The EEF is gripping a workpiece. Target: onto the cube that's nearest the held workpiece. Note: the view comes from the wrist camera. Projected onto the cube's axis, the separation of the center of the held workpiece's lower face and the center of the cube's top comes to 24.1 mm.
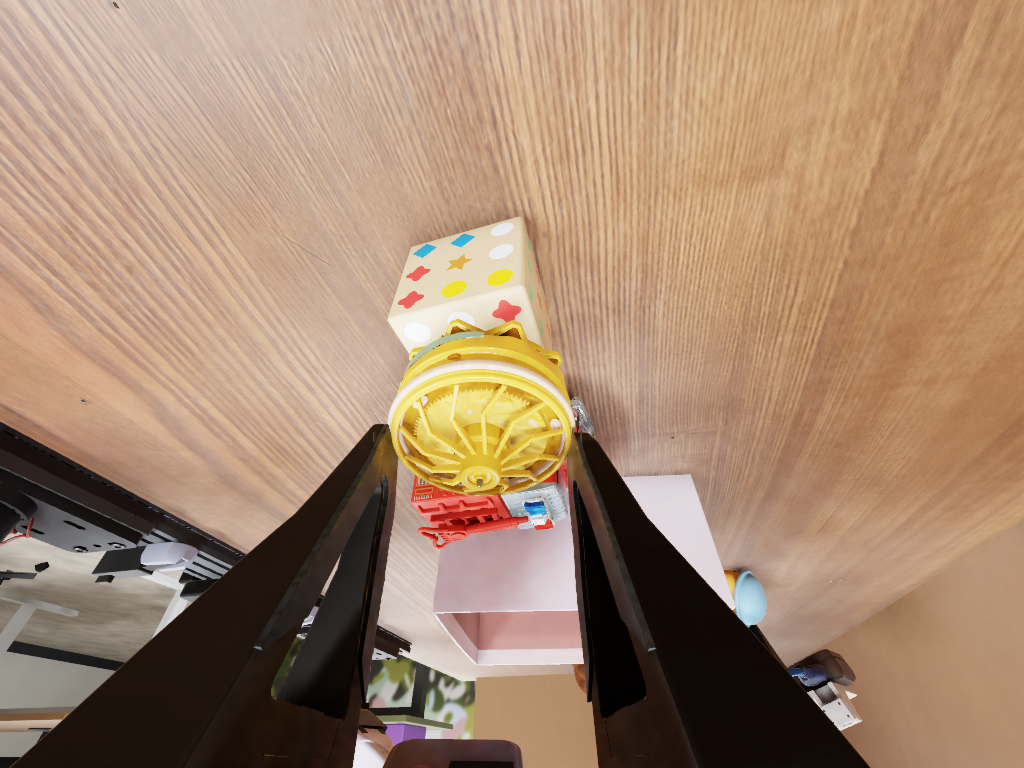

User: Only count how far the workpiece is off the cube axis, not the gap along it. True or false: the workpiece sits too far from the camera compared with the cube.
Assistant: False
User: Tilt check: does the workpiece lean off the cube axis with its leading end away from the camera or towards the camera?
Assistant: away
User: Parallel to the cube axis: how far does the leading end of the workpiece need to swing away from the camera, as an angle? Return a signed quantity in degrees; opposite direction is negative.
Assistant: -6.5
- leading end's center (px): (486, 383)
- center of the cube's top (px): (478, 356)
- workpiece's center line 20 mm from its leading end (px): (483, 431)
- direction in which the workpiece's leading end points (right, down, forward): [-0.01, -0.65, 0.76]
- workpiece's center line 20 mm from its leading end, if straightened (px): (482, 436)
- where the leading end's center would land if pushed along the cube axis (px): (489, 333)
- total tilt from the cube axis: 6.5 degrees
